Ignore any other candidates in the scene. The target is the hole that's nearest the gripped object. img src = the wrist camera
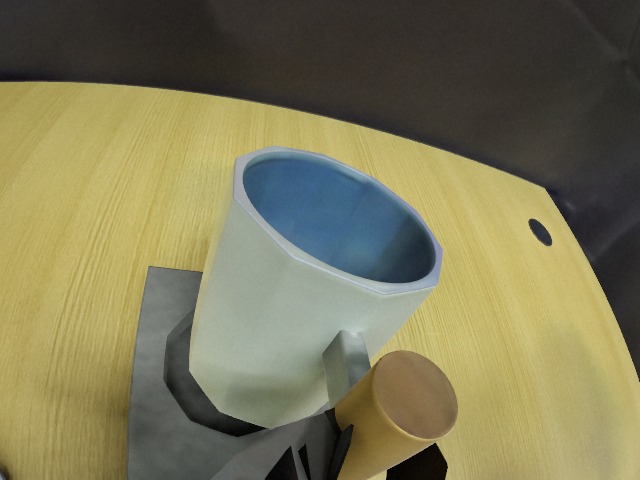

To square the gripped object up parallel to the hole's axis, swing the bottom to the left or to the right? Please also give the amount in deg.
1 deg right

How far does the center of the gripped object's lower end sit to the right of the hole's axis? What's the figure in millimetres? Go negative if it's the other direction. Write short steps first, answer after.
Bottom at (261, 359), hole at (235, 363)
Gap along the axis ≈ 14.5 mm
Pushed straight in, it lands at (257, 366)
Its miss has a component of 20.9 px to the right
Scale that way ≈ 1.73 px/mm
Offset = 20.9 / 1.73 = 12.1 mm
Answer: 12.1

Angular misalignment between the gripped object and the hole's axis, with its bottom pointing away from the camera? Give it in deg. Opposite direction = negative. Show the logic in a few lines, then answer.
If it were straight, the gripped object would be seen about 20° from end-on
It's seen about 35° from end-on
Its tail end leans 35 - 20 = 15° further from the camera, so its bottom points nearer to the camera
Answer: -15

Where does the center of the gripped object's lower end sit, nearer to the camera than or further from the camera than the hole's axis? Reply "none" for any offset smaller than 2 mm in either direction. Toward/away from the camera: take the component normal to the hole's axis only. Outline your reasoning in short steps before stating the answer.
Bottom at (261, 359), hole at (235, 363)
Gap along the axis ≈ 14.5 mm
Pushed straight in, it lands at (257, 366)
Its miss has a component of 6.1 px further from the camera
Scale that way ≈ 1.59 px/mm
Offset = 6.1 / 1.59 = 3.8 mm
Answer: further
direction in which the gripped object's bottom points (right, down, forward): [-0.40, 0.75, 0.53]
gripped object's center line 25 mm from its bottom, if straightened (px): (269, 343)
